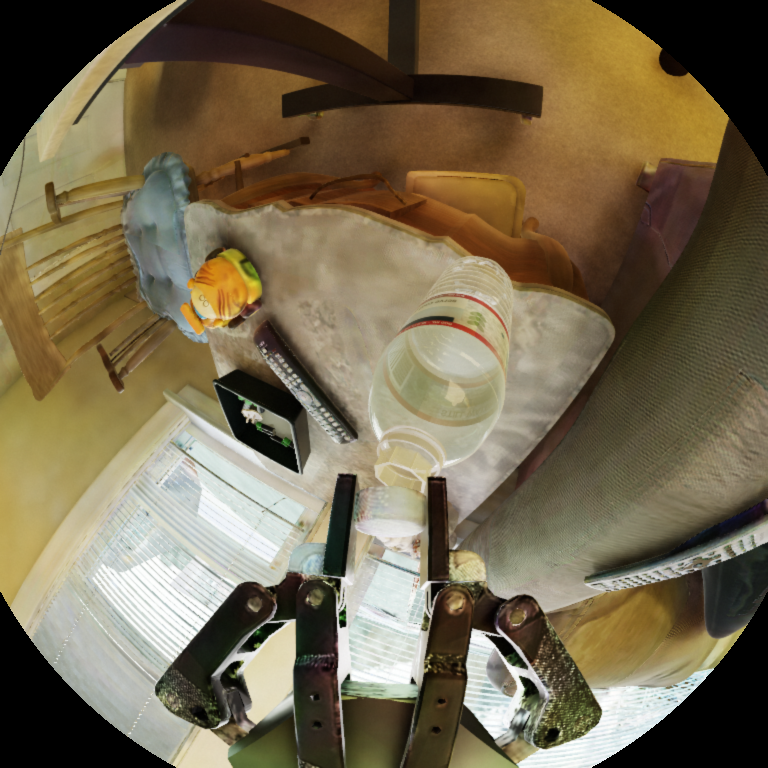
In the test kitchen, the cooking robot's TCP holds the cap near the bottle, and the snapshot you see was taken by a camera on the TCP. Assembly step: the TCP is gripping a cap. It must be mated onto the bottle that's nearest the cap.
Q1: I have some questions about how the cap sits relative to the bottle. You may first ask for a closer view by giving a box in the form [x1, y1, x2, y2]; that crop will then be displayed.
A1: [350, 440, 460, 550]
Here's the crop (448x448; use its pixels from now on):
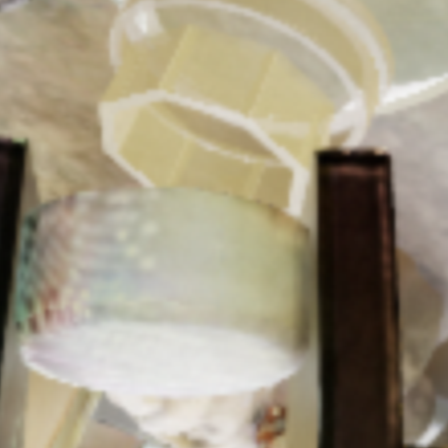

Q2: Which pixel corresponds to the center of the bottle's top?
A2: (201, 162)

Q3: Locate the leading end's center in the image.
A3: (164, 247)

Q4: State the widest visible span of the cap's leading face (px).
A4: 304

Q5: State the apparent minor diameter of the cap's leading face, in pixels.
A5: 112

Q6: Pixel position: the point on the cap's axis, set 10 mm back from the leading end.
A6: (159, 352)

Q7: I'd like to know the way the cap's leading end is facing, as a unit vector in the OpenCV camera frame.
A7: [0.05, -0.71, 0.70]

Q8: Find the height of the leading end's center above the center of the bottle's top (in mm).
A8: 9.0

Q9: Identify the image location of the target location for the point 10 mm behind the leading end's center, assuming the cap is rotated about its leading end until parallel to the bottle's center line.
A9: (119, 342)

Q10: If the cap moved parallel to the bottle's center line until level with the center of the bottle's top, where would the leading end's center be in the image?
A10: (201, 166)

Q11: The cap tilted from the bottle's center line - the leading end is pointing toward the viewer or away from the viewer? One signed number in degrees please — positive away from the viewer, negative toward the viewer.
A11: 0

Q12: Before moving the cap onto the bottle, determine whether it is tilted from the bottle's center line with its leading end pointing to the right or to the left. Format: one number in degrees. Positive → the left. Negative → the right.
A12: 20

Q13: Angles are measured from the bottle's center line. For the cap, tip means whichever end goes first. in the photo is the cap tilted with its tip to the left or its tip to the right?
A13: left

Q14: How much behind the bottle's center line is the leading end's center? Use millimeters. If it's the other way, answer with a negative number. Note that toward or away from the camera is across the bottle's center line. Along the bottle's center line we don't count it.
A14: 0.9

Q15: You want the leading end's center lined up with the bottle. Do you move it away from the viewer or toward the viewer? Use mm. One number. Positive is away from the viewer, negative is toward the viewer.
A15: -0.9
